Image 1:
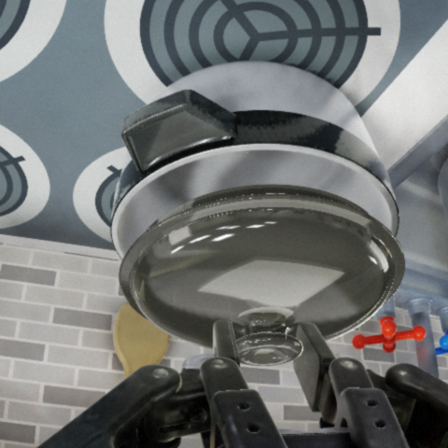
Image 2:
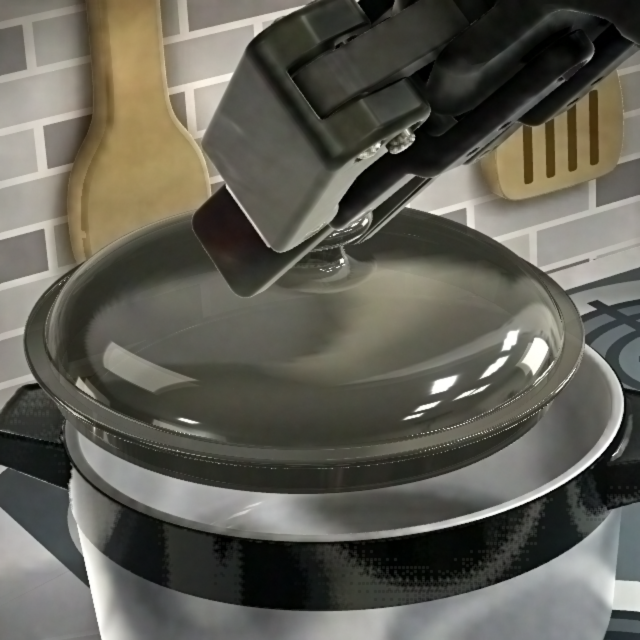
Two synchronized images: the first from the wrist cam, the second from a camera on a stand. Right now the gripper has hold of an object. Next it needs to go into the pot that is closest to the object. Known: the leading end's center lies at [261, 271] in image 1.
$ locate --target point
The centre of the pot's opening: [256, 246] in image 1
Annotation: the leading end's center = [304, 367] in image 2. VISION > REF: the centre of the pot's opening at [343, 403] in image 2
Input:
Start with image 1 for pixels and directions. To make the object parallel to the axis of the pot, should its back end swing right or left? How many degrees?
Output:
left, 0.5 degrees

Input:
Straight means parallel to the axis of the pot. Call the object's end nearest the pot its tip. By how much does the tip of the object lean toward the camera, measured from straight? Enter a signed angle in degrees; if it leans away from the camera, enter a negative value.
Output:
-4.1°

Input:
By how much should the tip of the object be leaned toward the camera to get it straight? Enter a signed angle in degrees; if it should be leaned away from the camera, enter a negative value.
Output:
4.1°

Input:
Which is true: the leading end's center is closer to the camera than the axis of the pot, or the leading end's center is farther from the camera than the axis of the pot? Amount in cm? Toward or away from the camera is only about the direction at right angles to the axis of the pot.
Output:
farther, 0.84 cm

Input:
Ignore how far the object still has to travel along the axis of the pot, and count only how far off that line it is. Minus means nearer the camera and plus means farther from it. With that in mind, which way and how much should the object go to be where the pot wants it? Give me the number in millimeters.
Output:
-8.4 mm
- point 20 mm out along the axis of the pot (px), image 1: [258, 288]
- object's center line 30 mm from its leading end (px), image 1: [265, 335]
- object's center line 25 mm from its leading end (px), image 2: [304, 264]
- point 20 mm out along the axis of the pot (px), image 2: [338, 320]
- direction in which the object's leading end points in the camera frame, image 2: [0.00, 0.90, 0.45]
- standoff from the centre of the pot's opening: 0.81 cm
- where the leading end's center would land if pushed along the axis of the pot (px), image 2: [306, 400]
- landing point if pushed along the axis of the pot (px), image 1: [260, 255]

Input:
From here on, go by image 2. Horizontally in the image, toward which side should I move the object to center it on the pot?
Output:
The right.
